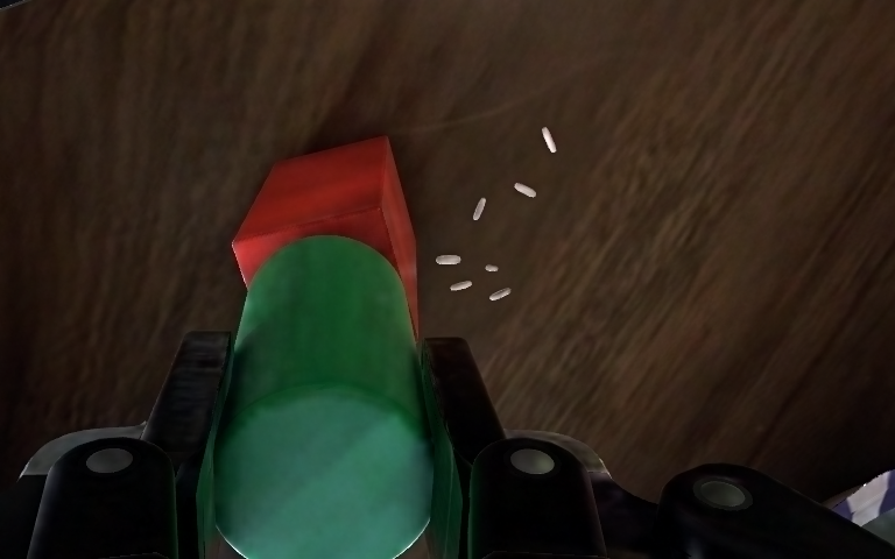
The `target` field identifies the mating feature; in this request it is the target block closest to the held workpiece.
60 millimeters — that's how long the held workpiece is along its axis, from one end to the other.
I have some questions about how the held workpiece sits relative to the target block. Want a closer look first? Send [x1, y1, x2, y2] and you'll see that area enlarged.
[70, 30, 590, 550]
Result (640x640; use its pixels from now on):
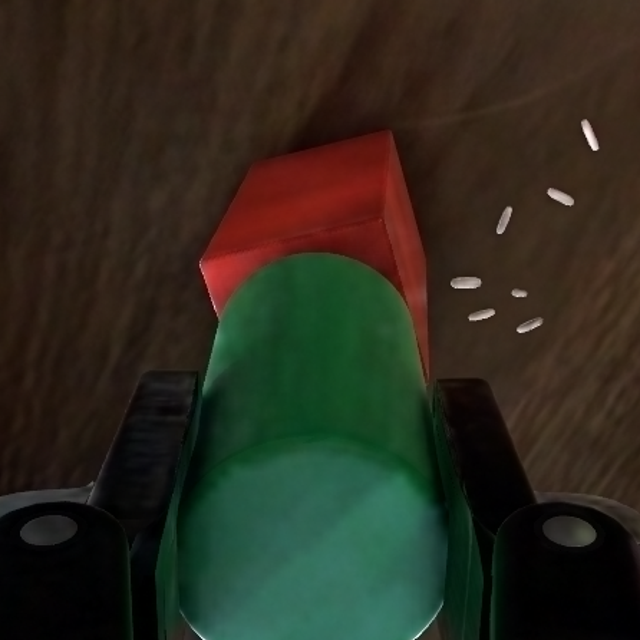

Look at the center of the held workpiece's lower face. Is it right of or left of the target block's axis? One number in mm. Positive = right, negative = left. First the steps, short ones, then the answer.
Leading end at (317, 341), target block at (316, 325)
Gap along the axis ≈ 5.8 mm
Pushed straight on, it lands at (319, 326)
Its miss has a component of 3.3 px right
Scale that way ≈ 6.58 px/mm
Offset = 3.3 / 6.58 = 0.5 mm
Answer: +0.5

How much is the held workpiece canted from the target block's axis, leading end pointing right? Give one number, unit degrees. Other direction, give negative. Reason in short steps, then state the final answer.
Leading end at (317, 341)
50 mm back along its center line: (315, 521)
If it were straight, that would be at (280, 522)
The difference has a component of 33.8 px right
At about 9.34 px/mm, that's 33.8 / 9.34 = 3.6 mm
Its tail end leans asin(3.6 / 50) = 4° that way, so its leading end points left
Answer: -4

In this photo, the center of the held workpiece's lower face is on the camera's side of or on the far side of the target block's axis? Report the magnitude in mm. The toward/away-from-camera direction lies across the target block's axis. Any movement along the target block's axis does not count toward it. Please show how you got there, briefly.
Leading end at (317, 341), target block at (316, 325)
Gap along the axis ≈ 5.8 mm
Pushed straight on, it lands at (319, 326)
Its miss has a component of 0.2 px away from the camera
Scale that way ≈ 6.03 px/mm
Offset = 0.2 / 6.03 = 0.0 mm
Answer: 0.0 mm
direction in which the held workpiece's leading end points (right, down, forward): [-0.12, -0.36, 0.93]
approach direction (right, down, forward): [-0.04, -0.36, 0.93]
